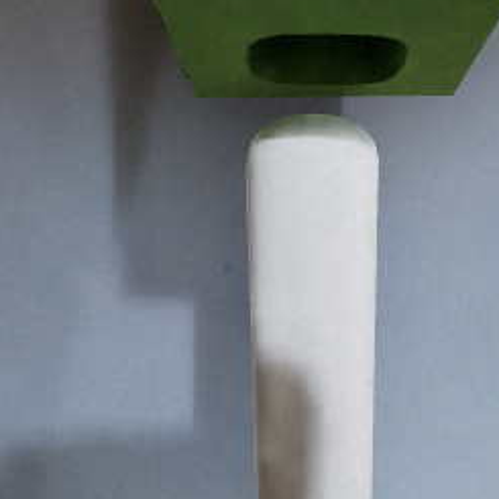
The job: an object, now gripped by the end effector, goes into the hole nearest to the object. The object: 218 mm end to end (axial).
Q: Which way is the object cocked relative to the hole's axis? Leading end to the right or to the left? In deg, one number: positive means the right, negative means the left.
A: -1
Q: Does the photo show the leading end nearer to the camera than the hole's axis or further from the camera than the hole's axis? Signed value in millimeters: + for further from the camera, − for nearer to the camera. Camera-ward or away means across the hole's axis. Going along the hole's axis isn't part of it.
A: 11
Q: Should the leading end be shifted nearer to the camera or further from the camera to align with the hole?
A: nearer
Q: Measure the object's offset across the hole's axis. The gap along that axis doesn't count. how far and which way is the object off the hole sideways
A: 2 mm left
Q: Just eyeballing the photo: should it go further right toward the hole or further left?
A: It should go further right.
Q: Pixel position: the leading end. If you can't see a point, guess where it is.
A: (311, 117)
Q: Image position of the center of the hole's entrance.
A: (326, 61)
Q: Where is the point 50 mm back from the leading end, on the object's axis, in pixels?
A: (312, 446)
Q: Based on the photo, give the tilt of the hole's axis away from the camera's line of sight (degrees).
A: 68°
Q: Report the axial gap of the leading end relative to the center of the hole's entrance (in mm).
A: 3 mm
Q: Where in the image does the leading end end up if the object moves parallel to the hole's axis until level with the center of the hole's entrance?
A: (311, 96)
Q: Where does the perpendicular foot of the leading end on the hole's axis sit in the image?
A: (325, 85)
